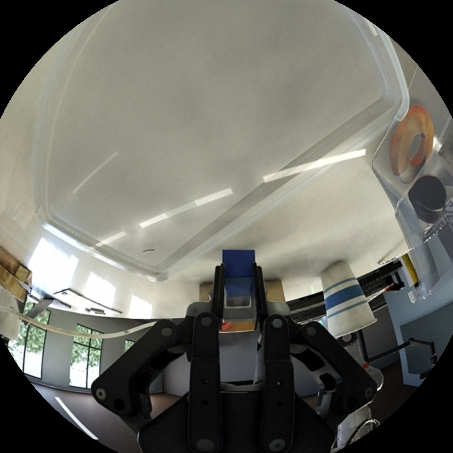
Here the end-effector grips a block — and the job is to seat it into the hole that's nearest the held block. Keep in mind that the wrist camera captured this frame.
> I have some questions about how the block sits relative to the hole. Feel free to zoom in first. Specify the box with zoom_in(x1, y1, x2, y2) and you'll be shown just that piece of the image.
zoom_in(190, 250, 290, 350)
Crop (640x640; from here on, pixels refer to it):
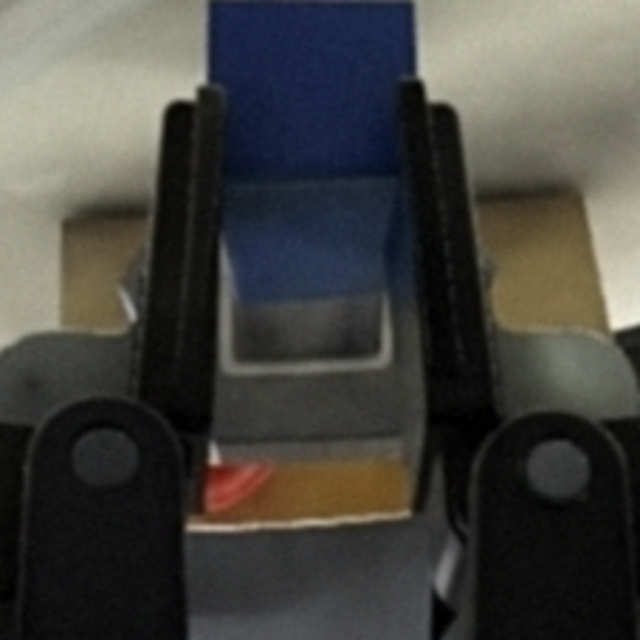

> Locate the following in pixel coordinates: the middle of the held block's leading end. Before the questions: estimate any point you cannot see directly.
(313, 220)

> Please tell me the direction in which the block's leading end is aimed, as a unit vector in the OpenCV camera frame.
[0.05, 0.78, 0.63]

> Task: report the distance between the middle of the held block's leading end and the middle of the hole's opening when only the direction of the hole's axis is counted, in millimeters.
36.1

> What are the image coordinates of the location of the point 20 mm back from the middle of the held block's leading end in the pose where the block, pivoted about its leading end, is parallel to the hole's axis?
(317, 150)

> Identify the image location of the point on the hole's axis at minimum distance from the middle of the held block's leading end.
(315, 183)

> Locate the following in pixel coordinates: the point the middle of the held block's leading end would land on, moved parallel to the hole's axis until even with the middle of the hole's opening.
(307, 309)

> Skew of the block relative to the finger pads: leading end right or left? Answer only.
Right

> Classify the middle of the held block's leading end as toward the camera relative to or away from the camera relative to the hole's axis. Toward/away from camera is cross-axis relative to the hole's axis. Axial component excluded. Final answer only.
Toward

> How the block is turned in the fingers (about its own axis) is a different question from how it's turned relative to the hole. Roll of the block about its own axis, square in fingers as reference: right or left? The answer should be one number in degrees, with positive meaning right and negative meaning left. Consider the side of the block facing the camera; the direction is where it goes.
4

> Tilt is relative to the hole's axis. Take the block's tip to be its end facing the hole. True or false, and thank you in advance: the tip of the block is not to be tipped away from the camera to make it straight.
False

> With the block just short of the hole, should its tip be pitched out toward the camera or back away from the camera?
Back away from the camera

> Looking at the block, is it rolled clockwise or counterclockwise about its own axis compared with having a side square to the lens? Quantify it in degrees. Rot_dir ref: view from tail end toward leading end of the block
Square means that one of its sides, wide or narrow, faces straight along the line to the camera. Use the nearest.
5 degrees counterclockwise

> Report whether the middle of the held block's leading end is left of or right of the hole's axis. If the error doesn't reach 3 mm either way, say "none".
none

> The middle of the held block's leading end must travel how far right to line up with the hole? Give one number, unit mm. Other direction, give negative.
0.0
